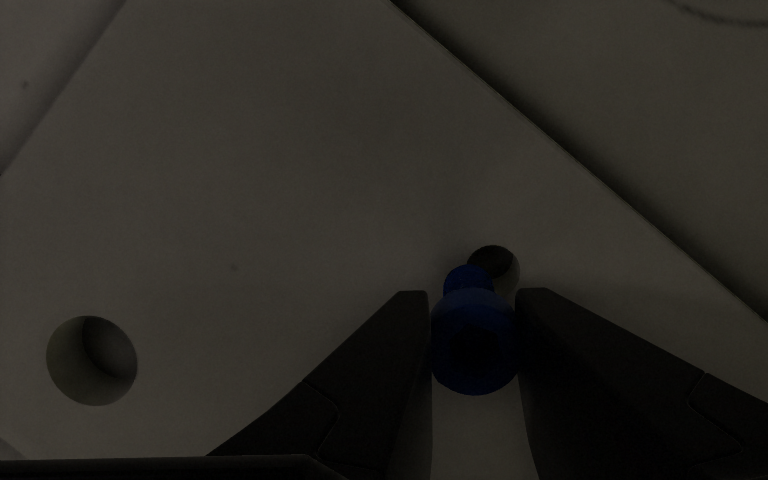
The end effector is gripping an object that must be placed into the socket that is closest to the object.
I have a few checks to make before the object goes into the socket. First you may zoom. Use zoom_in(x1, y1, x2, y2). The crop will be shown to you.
zoom_in(340, 200, 540, 400)
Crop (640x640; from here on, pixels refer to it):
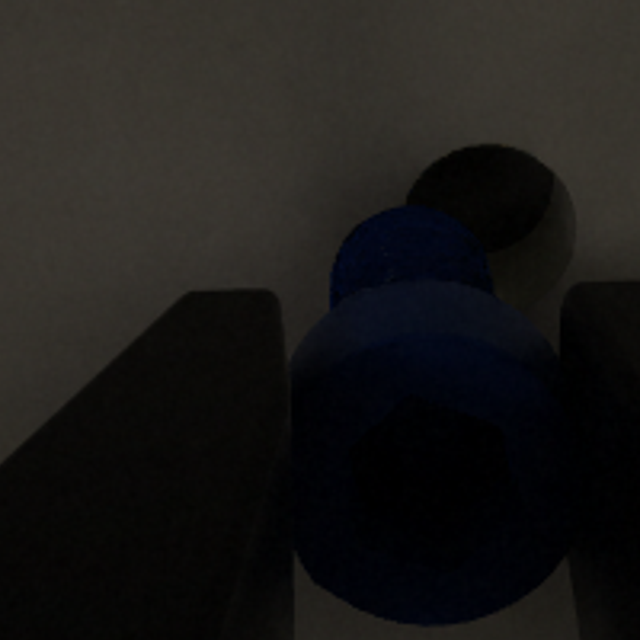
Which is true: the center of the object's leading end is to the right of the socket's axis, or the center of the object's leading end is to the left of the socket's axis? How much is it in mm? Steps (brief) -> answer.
Leading end at [410, 278], socket at [488, 230]
Gap along the axis ≈ 2.1 mm
Pushed straight in, it lands at [409, 269]
Its miss has a component of 77.9 px to the left
Scale that way ≈ 19.13 px/mm
Offset = 77.9 / 19.13 = 4.1 mm
=> 4.1 mm left
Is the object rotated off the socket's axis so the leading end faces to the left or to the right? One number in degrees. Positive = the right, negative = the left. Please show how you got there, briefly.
Leading end at [410, 278]
20 mm back along its center line: [423, 414]
If it were straight, that would be at [420, 383]
The difference has a component of 3.9 px to the right
At about 22.83 px/mm, that's 3.9 / 22.83 = 0.2 mm
Its back end leans asin(0.2 / 20) = 1° that way, so its leading end points to the left
=> -1
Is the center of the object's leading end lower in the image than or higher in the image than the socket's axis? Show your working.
Leading end at [410, 278], socket at [488, 230]
Gap along the axis ≈ 2.1 mm
Pushed straight in, it lands at [409, 269]
Its miss has a component of 40.6 px toward the bottom of the picture
Scale that way ≈ 18.55 px/mm
Offset = 40.6 / 18.55 = 2.2 mm
=> Lower
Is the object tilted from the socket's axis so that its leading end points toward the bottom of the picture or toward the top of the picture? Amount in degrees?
4° up
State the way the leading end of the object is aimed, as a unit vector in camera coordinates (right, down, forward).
[0.08, -0.24, 0.97]
